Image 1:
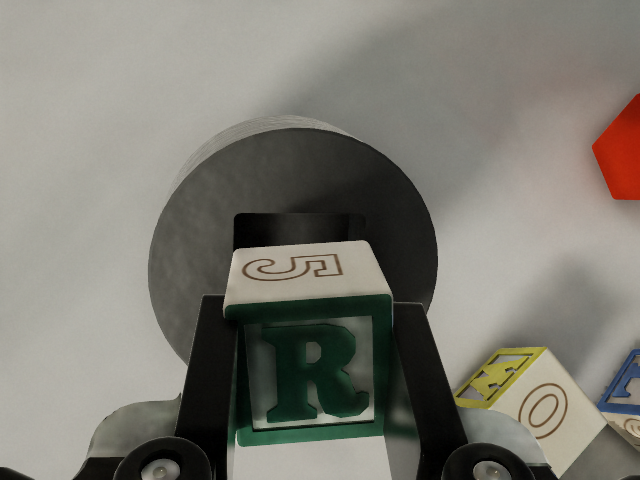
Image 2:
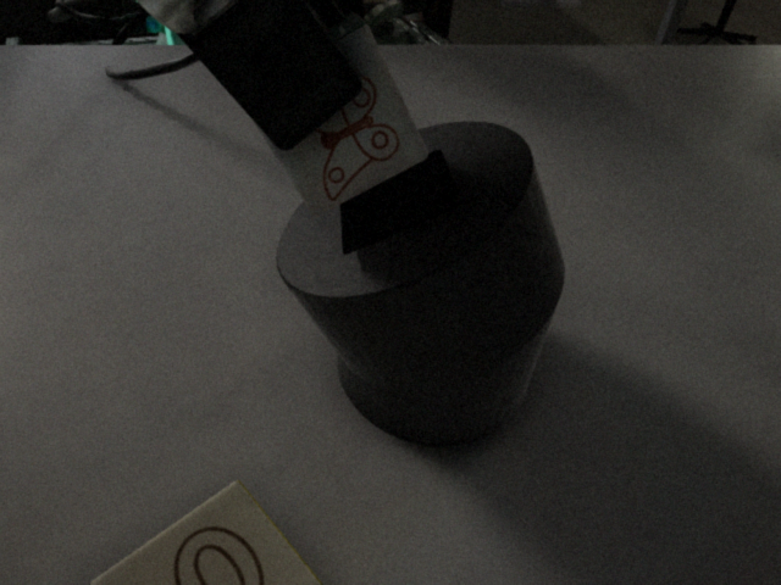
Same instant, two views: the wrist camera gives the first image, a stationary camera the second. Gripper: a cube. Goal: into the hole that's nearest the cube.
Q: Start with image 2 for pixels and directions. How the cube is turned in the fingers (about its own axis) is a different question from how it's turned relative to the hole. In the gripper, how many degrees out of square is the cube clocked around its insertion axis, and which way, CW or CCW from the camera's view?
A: 6.2° CCW

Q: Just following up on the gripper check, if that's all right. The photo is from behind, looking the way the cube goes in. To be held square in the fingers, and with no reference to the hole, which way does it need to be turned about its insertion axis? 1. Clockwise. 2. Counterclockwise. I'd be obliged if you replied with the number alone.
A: 1

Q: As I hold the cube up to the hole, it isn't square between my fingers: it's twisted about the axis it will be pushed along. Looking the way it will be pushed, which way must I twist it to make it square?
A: Clockwise

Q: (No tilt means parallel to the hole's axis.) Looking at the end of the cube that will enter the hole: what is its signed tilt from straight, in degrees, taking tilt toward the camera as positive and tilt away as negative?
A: 5.8°

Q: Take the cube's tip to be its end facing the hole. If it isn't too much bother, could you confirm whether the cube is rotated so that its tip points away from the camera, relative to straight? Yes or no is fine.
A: No

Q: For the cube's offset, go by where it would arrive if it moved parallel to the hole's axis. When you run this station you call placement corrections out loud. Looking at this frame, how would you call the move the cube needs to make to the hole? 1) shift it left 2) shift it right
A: 2

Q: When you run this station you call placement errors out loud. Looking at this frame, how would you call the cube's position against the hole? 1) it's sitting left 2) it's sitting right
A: 1

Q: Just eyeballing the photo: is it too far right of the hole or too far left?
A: It's too far left.

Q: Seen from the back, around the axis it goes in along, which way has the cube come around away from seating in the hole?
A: Counterclockwise
